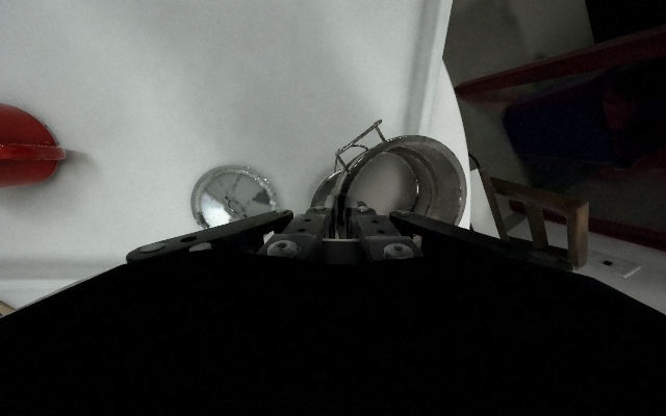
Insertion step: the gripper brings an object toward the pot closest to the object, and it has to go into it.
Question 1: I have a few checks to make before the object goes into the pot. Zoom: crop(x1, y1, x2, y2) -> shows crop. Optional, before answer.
crop(260, 60, 530, 330)
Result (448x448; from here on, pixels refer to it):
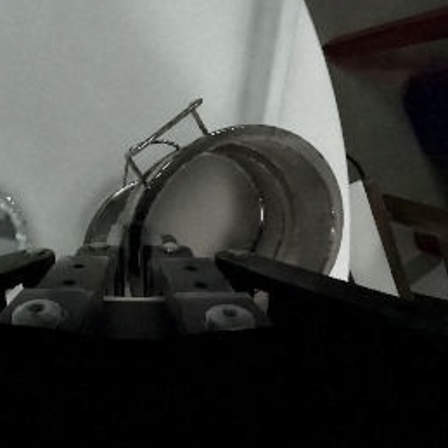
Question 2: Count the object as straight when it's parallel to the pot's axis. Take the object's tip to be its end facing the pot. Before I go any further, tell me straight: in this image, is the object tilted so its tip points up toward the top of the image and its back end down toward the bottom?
Yes
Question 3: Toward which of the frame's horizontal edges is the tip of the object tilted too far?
Toward the top edge
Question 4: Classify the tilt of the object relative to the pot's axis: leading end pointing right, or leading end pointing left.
left
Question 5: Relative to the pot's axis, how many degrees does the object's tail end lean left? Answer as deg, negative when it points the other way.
-5
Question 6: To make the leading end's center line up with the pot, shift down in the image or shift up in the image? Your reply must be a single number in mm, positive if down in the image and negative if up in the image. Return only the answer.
22
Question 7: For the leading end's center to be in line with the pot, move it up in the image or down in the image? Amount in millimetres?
22 mm down
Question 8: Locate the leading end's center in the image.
(194, 225)
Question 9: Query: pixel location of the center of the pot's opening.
(165, 258)
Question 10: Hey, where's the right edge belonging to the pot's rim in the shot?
(238, 256)
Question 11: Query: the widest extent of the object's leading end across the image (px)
150
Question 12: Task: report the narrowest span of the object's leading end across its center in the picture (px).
132
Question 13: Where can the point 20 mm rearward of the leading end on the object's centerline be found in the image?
(211, 235)
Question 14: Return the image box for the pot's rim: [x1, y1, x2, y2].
[88, 182, 238, 329]
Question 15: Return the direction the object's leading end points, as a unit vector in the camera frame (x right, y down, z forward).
[-0.20, -0.30, 0.93]
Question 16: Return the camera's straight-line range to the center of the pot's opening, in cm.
19.8 cm
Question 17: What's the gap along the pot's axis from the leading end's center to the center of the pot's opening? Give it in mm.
Hard to tell from this far: roughly 0 to 20 mm. A closer look would help.
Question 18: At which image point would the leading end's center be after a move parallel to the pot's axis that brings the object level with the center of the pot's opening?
(189, 221)
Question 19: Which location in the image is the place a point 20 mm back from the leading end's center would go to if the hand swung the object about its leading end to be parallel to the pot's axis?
(208, 232)
